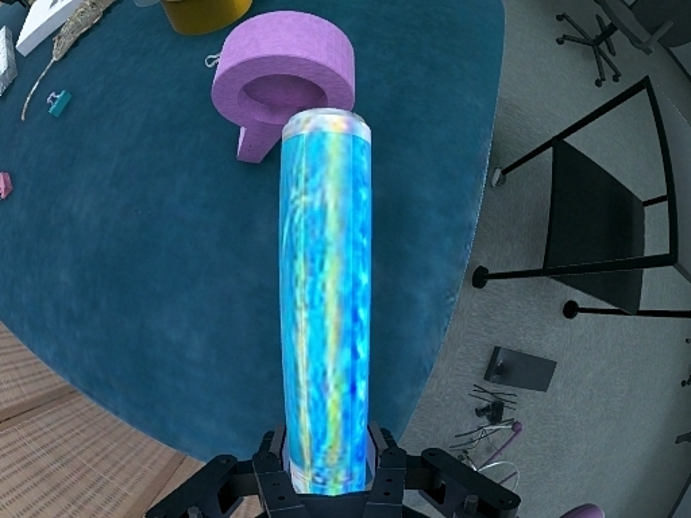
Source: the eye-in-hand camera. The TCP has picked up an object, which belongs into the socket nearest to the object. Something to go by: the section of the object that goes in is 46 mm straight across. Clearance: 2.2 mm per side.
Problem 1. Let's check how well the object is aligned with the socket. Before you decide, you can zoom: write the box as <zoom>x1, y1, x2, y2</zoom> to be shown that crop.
<zoom>110, 20, 520, 430</zoom>
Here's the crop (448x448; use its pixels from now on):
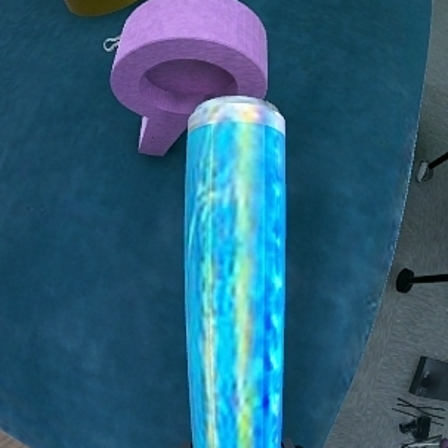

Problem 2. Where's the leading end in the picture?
[236, 113]

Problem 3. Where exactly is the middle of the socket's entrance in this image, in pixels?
[188, 89]

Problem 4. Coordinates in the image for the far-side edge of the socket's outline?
[189, 114]

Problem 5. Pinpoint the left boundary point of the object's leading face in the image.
[193, 112]

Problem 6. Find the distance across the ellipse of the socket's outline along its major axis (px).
100 px

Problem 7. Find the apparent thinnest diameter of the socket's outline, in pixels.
55 px

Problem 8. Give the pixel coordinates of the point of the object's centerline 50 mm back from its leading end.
[235, 214]

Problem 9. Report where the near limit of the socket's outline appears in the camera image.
[186, 58]

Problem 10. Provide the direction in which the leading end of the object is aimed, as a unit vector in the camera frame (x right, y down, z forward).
[0.00, -1.00, -0.03]

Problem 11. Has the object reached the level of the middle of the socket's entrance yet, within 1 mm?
No

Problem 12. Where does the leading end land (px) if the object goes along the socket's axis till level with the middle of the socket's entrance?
[237, 89]

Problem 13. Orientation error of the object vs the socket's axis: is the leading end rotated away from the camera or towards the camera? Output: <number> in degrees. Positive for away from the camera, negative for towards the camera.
-6.7

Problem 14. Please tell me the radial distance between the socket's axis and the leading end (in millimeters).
24.8 mm
